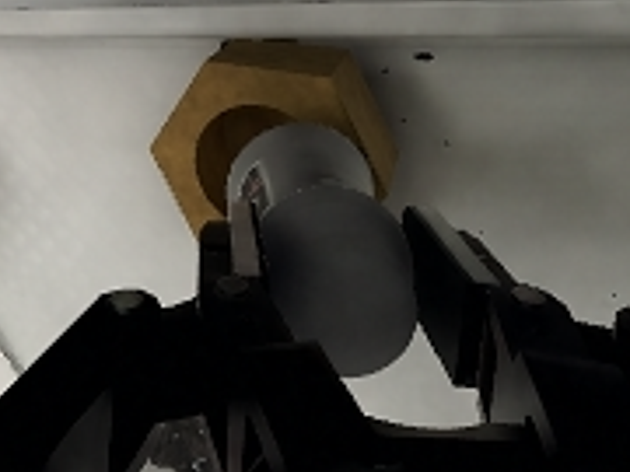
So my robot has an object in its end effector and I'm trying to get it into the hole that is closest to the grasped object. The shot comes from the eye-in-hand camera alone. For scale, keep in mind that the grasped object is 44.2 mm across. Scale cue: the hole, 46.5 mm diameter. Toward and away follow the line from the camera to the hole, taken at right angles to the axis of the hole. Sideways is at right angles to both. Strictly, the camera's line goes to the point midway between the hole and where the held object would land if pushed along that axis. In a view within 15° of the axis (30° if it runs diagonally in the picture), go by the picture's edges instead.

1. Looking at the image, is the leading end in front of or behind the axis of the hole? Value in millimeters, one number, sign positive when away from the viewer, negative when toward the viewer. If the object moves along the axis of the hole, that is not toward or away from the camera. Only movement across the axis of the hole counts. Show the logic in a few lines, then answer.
Leading end at (298, 191), hole at (259, 170)
Gap along the axis ≈ 12.3 mm
Pushed straight in, it lands at (307, 174)
Its miss has a component of 22.2 px toward the viewer
Scale that way ≈ 2.67 px/mm
Offset = 22.2 / 2.67 = 8.3 mm
So: -8.3

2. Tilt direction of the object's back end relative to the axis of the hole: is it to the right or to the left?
Right

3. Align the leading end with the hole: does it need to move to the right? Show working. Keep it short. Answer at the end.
Leading end at (298, 191), hole at (259, 170)
Gap along the axis ≈ 12.3 mm
Pushed straight in, it lands at (307, 174)
Its miss has a component of 43.1 px to the right
Scale that way ≈ 3.14 px/mm
Offset = 43.1 / 3.14 = 13.7 mm
So: No

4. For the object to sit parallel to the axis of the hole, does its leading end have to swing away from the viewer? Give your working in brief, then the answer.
Leading end at (298, 191)
50 mm back along its center line: (331, 272)
If it were straight, that would be at (250, 282)
The difference has a component of 43.9 px toward the viewer
At about 3.47 px/mm, that's 43.9 / 3.47 = 12.7 mm
Its back end leans asin(12.7 / 50) = 15° that way, so its leading end points away from the viewer
So: No
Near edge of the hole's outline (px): (291, 116)
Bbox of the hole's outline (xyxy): [194, 105, 329, 234]
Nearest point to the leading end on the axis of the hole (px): (248, 186)
